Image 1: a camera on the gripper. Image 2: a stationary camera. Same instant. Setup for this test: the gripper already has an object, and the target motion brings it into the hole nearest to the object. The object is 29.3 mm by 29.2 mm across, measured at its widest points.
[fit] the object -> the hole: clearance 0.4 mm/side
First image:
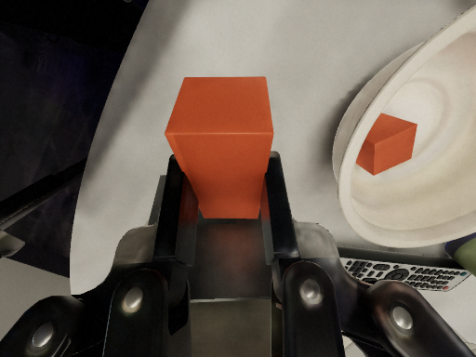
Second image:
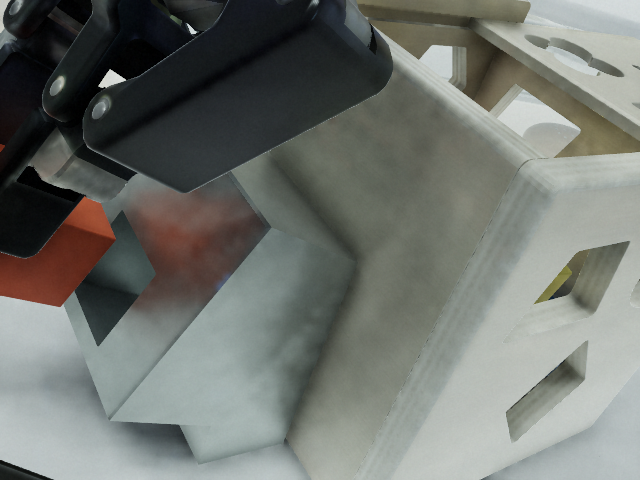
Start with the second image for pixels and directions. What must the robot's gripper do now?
Turn the object 3° anticlockwise, as seen from its rear end. Move the object 7.6 mm toward the bottom of the picture and 10.3 mm nearer to the camera. Then push it straight in.
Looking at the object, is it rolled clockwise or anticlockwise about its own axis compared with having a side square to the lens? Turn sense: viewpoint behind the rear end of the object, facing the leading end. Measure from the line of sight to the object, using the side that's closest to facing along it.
clockwise
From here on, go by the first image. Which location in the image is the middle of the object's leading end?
(231, 194)
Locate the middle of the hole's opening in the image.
(211, 201)
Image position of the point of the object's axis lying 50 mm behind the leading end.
(224, 125)
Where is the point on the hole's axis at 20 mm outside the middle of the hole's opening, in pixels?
(206, 183)
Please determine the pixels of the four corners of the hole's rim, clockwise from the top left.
(190, 181), (235, 179), (236, 223), (184, 225)
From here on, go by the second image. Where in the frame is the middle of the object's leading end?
(76, 241)
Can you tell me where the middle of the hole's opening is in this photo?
(110, 276)
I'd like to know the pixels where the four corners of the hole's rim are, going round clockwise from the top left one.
(122, 209), (156, 274), (97, 347), (69, 278)
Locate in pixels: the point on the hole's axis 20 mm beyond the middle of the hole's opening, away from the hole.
(50, 261)
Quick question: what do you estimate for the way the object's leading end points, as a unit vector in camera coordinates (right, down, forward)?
[0.59, 0.25, 0.77]
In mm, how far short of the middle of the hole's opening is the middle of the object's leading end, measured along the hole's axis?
8.1 mm
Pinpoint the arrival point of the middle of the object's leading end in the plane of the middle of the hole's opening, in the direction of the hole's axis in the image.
(98, 247)
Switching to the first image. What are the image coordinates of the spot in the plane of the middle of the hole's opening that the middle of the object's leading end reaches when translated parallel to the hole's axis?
(232, 201)
